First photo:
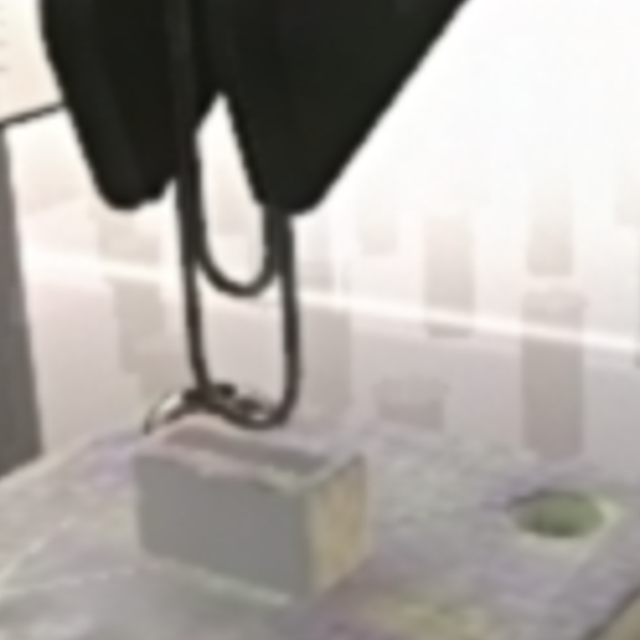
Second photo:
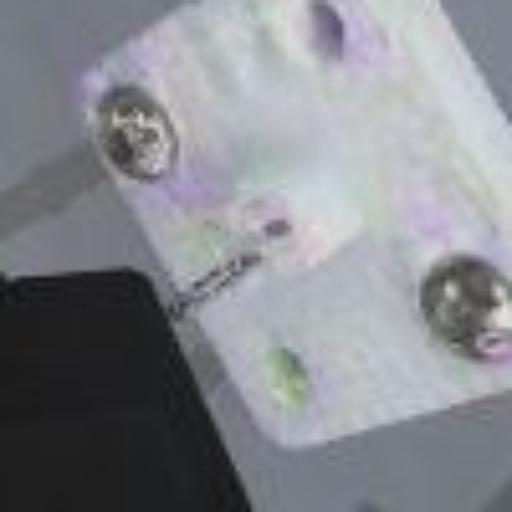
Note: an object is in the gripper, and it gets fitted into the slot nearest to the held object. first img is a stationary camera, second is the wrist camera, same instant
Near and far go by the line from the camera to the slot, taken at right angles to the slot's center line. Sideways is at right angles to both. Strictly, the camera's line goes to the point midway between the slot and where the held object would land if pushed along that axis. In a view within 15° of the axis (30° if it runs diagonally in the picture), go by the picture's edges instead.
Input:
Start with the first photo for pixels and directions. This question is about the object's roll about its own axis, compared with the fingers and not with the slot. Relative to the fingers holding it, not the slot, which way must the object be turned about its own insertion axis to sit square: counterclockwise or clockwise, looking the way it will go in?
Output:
Counterclockwise
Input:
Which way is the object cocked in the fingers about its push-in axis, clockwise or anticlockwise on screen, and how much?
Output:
clockwise, 16.6°
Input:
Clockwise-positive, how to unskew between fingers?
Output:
-16.6°
